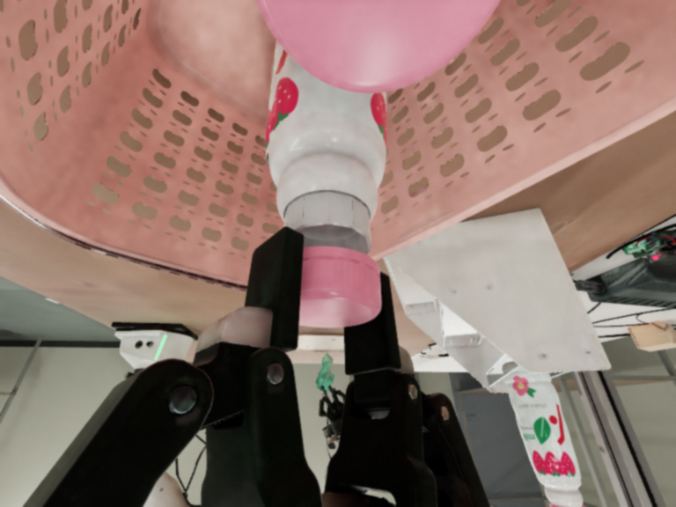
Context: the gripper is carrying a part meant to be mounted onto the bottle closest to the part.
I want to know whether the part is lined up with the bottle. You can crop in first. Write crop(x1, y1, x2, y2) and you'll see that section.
crop(250, 160, 420, 330)
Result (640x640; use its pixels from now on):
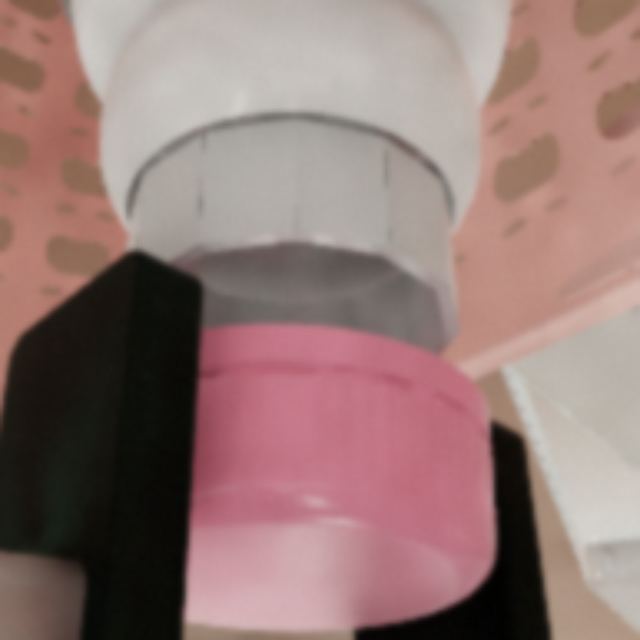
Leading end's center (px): [288, 424]
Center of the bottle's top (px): [291, 332]
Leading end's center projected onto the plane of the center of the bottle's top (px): [289, 349]
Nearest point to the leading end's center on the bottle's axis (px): [290, 408]

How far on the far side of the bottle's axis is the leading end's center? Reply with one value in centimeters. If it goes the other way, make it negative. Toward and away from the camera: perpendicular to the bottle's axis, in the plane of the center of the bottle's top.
0.35

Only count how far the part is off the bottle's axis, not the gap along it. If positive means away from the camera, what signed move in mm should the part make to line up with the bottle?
-3.5 mm
